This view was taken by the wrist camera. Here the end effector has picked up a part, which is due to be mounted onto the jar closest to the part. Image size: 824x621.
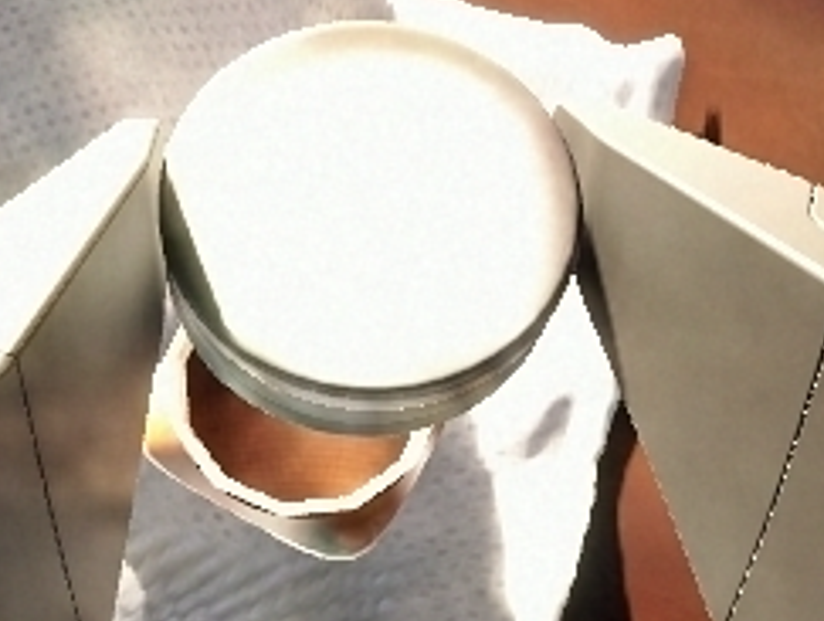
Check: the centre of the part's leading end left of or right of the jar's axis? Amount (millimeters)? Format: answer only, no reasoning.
6.3 mm right
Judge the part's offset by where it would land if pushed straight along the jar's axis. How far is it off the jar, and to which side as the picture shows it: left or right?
6.3 mm to the right
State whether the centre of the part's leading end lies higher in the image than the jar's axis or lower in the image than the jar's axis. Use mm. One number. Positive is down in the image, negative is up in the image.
-10.9
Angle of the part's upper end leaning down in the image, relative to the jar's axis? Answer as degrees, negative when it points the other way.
-11
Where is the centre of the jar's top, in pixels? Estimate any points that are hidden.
(305, 377)
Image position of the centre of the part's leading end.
(364, 246)
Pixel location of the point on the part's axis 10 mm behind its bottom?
(371, 203)
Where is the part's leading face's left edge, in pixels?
(164, 245)
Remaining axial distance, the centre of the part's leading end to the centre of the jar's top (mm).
Hard to tell when looking along the axis: about 17 to 32 mm. A side view would settle it.
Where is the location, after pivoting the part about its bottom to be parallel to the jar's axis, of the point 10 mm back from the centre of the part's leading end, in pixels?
(369, 222)
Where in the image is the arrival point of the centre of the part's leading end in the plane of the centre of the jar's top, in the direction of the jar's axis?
(352, 294)
